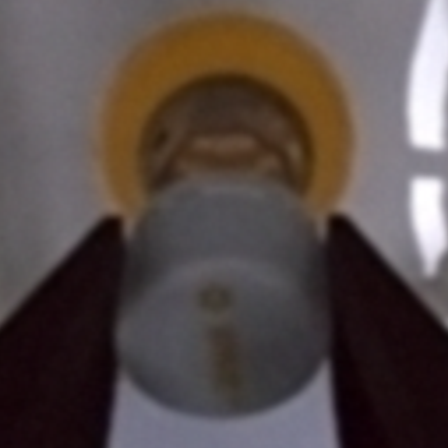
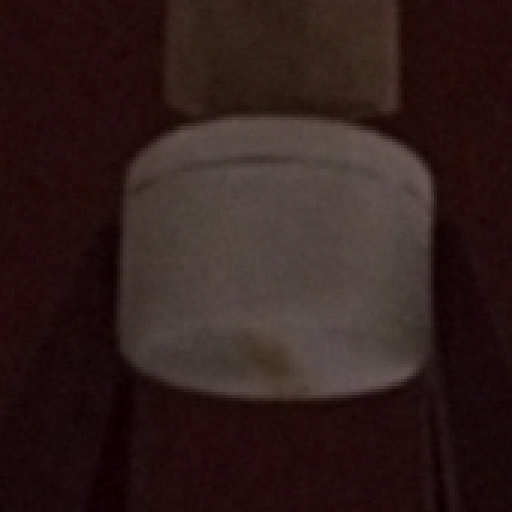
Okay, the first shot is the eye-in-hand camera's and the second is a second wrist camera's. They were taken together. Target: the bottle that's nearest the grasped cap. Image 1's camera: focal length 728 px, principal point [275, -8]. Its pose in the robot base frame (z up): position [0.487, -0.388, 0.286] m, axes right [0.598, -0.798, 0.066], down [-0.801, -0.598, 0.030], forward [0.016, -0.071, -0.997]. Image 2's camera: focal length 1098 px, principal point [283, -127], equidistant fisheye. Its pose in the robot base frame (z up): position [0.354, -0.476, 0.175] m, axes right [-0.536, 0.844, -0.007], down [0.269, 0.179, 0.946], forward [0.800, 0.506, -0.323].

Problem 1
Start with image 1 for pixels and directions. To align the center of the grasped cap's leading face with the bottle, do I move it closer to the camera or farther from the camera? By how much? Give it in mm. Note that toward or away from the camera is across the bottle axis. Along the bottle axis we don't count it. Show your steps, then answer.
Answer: Image 1: leading end at [225, 248], bottle at [226, 196]
Image 2: leading end at [279, 187], bottle at [283, 109]
Let g be the gap along the axis, d the offset away from image 1's camera, and s the offset to the right in image 1
s ≈ -0.1 mm
In image 1 it looks 8.0 mm out along the axis: 0.3 g + 0.95 d = 8.0
In image 2 it looks 8.1 mm out along the axis: 0.99 g - 0.11 d + 0.01 s = 8.1
Solving: g = 8.8 mm, d = 5.6 mm
So: 5.6 mm closer
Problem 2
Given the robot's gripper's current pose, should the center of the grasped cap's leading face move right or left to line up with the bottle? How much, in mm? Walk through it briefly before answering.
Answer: Leading end at [225, 248], bottle at [226, 196]
Gap along the axis ≈ 8.8 mm
Pushed straight on, it lands at [225, 229]
Its miss has a component of 0.3 px left
Scale that way ≈ 5.81 px/mm
Offset = 0.3 / 5.81 = 0.1 mm
So: 0.1 mm right
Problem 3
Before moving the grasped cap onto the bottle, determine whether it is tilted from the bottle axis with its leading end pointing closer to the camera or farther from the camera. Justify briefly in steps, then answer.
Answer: If it were straight, the grasped cap would be seen about 21° from end-on
It's seen about 43° from end-on
Its back end leans 43 - 21 = 22° farther from the camera, so its leading end points closer to the camera
So: Closer
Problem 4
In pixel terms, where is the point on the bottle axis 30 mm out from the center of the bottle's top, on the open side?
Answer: [226, 267]
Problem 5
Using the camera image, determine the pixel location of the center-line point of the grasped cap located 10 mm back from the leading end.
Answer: [224, 297]
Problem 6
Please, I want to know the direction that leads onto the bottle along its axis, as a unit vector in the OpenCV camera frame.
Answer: [-0.07, -0.03, 1.00]
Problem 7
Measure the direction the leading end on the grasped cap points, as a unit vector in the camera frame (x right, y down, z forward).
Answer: [-0.05, -0.41, 0.91]
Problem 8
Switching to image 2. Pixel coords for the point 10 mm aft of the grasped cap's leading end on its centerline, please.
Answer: [276, 277]
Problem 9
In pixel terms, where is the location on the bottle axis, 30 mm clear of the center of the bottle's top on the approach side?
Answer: [281, 382]
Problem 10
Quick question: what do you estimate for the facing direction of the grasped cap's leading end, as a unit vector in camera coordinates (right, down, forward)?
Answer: [0.02, -0.75, 0.66]
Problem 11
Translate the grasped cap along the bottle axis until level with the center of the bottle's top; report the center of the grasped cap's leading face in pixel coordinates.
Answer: [279, 103]
